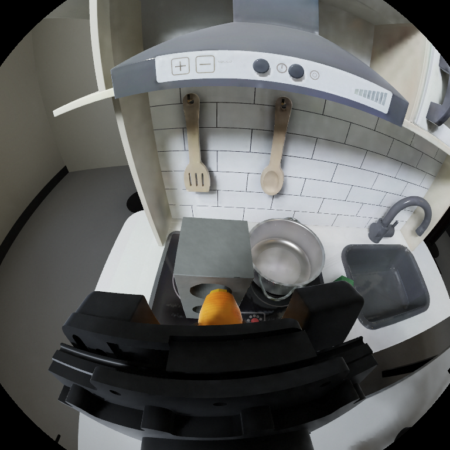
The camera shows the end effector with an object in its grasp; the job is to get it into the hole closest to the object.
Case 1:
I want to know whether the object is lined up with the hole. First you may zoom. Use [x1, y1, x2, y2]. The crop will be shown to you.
[150, 260, 260, 370]
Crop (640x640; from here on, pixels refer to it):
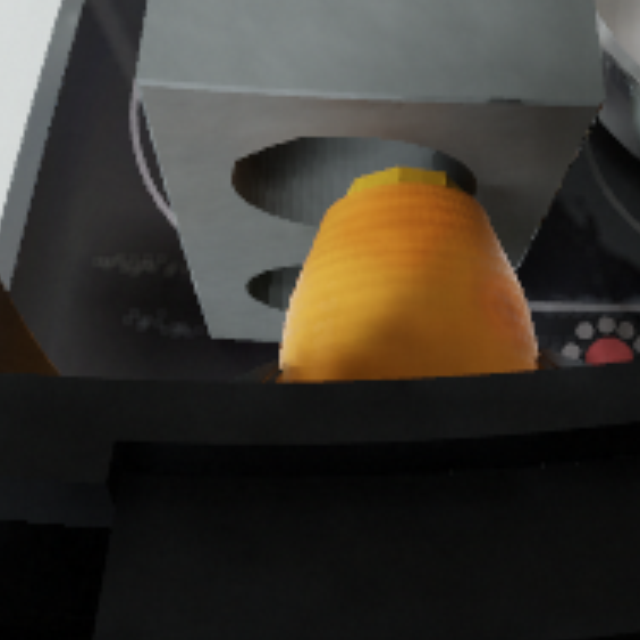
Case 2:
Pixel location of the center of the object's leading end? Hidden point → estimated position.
(403, 196)
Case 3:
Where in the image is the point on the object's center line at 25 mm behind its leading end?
(407, 344)
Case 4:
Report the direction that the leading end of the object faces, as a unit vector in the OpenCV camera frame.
[-0.04, -0.63, 0.78]
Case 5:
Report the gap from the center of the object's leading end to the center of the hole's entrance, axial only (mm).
1.7 mm
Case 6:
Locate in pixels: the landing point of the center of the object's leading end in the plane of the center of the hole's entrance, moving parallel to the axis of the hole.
(403, 186)
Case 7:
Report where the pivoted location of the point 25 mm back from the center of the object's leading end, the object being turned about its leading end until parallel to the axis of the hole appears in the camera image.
(404, 351)
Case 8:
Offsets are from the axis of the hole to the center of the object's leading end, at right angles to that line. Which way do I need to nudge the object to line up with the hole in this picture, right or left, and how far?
Left, 7.9 mm
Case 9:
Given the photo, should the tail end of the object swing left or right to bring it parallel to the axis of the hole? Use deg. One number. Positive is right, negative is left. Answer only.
-1
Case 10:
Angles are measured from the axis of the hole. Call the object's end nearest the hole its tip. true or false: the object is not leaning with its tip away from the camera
false
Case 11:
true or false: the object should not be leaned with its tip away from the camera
true
